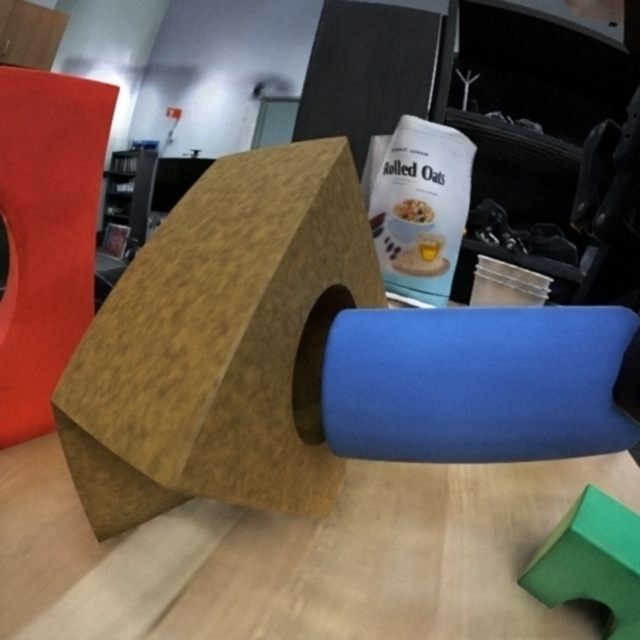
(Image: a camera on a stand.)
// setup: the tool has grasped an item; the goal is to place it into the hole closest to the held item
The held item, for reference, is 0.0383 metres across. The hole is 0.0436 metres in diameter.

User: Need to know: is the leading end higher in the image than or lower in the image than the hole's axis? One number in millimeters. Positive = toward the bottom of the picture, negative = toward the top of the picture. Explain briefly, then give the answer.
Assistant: Leading end at (342, 383), hole at (332, 366)
Gap along the axis ≈ 3.8 mm
Pushed straight in, it lands at (329, 381)
Its miss has a component of 14.9 px toward the bottom of the picture
Scale that way ≈ 3.77 px/mm
Offset = 14.9 / 3.77 = 4.0 mm
Answer: 4.0

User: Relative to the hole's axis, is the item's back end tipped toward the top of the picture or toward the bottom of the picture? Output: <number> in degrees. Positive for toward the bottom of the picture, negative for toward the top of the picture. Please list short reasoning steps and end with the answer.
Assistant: Leading end at (342, 383)
50 mm back along its center line: (535, 383)
If it were straight, that would be at (537, 413)
The difference has a component of 29.5 px toward the top of the picture
At about 4.13 px/mm, that's 29.5 / 4.13 = 7.1 mm
Its back end leans asin(7.1 / 50) = 8° that way, so its leading end points toward the bottom of the picture
Answer: -8

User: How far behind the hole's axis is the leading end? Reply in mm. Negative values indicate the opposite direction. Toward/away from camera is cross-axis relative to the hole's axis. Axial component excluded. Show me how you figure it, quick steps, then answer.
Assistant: Leading end at (342, 383), hole at (332, 366)
Gap along the axis ≈ 3.8 mm
Pushed straight in, it lands at (329, 381)
Its miss has a component of 0.5 px toward the viewer
Scale that way ≈ 1.35 px/mm
Offset = 0.5 / 1.35 = 0.4 mm
Answer: -0.4

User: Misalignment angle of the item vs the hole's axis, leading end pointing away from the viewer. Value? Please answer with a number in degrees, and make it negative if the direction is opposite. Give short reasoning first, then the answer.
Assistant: If it were straight, the item would be seen about 71° from end-on
It's seen about 76° from end-on
Its back end leans 76 - 71 = 5° away from the viewer, so its leading end points toward the viewer
Answer: -5
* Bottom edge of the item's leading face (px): (338, 456)
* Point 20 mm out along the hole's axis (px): (406, 378)
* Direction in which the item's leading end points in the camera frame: [-0.95, 0.01, 0.31]
